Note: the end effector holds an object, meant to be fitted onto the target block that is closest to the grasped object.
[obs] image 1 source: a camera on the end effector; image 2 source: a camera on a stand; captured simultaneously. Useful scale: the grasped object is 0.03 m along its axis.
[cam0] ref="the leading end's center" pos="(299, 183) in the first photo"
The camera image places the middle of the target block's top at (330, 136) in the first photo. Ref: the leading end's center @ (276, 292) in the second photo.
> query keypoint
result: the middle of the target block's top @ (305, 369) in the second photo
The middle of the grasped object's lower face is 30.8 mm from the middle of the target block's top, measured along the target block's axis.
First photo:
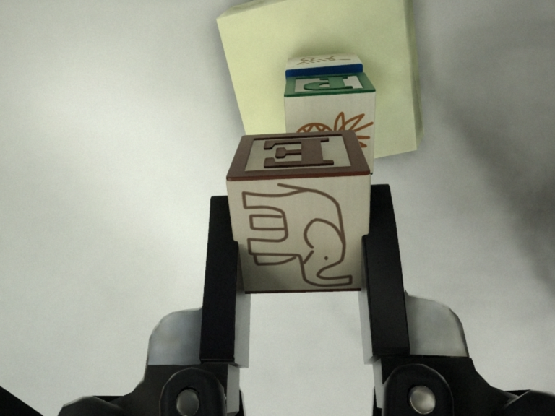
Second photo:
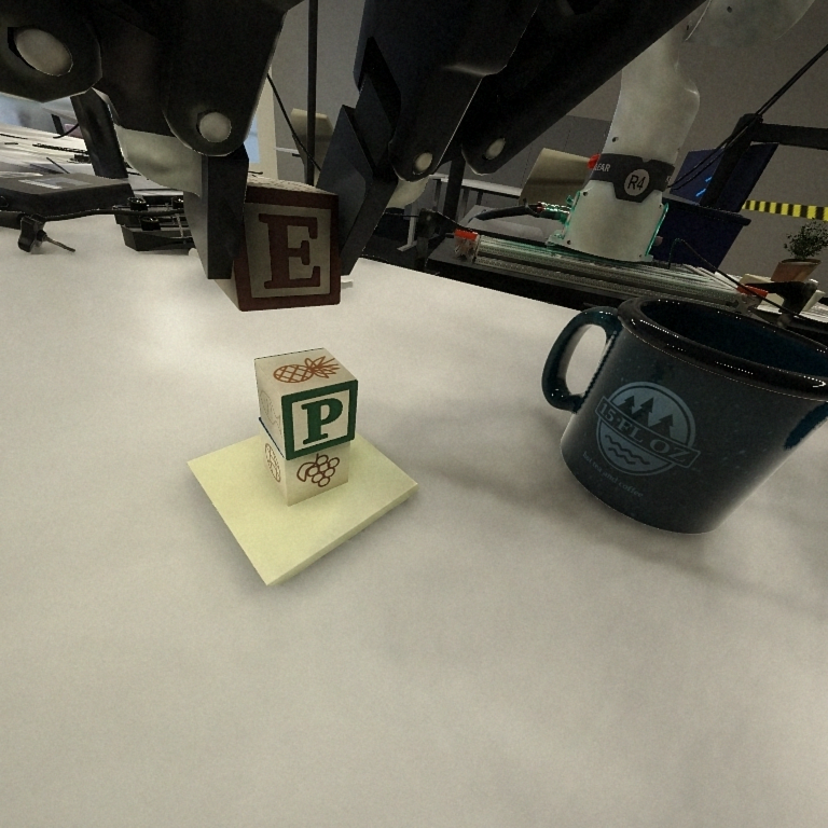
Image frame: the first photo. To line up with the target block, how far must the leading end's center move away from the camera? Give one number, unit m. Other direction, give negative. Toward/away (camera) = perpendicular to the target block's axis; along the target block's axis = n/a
-0.0025
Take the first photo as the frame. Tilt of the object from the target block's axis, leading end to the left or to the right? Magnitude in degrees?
1° left
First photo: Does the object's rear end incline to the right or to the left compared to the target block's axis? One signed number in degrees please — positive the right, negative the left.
1
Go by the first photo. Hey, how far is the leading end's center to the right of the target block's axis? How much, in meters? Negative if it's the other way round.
-0.0101
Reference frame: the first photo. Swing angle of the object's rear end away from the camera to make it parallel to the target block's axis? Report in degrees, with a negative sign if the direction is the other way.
1
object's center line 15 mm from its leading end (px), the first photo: (300, 208)
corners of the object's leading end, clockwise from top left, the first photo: (241, 135), (354, 129), (353, 228), (251, 232)
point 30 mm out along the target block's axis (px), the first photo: (336, 171)
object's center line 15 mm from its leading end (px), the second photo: (272, 240)
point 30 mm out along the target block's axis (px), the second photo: (303, 290)
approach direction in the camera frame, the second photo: [-0.14, 0.81, 0.57]
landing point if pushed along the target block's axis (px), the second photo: (282, 377)
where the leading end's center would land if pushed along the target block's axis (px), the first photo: (300, 146)
